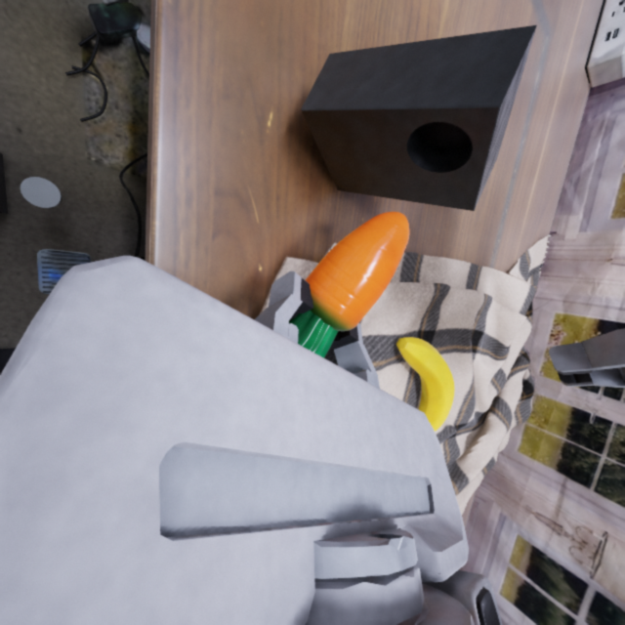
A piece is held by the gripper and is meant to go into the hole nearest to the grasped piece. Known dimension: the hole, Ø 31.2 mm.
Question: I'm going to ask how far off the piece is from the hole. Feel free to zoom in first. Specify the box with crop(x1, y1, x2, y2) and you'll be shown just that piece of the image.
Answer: crop(200, 50, 590, 440)
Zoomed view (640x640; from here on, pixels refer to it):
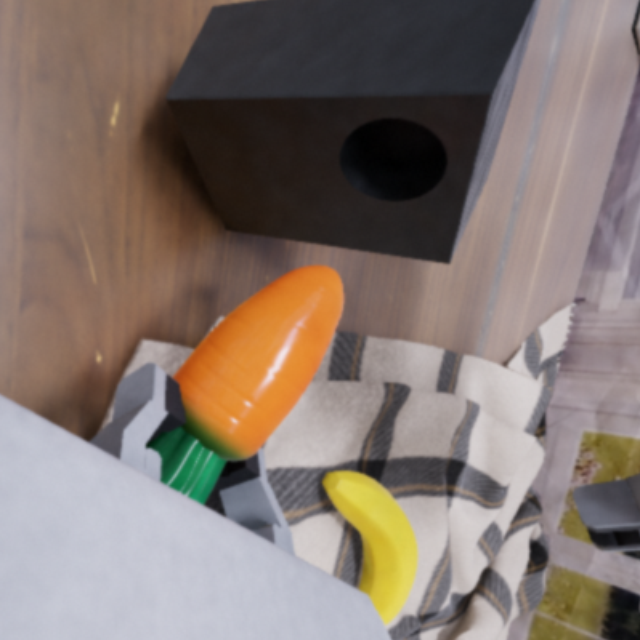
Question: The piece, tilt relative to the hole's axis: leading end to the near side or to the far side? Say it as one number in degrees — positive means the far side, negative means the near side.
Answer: -9
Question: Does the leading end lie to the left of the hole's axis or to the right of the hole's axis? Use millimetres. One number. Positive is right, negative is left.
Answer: -2.0
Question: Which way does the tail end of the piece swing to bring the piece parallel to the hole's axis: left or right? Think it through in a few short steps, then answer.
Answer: Leading end at (333, 271)
50 mm back along its center line: (236, 387)
If it were straight, that would be at (270, 404)
The difference has a component of 39.8 px left
At about 2.99 px/mm, that's 39.8 / 2.99 = 13.3 mm
Its tail end leans asin(13.3 / 50) = 15° that way, so its leading end points right
Answer: Right
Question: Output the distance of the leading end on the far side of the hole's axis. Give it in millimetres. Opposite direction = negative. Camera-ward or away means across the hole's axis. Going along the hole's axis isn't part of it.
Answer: +14.7
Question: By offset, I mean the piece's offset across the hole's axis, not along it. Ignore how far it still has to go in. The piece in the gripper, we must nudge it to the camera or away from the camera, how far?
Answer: To the camera, 14.7 mm.
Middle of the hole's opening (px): (390, 163)
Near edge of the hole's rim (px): (411, 119)
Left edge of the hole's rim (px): (341, 148)
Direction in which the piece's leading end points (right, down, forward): [0.63, -0.77, -0.12]
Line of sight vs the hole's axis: 48 deg
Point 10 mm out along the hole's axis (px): (377, 191)
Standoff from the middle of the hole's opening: 29.7 mm
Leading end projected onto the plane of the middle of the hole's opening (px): (368, 194)
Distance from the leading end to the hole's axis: 14.9 mm
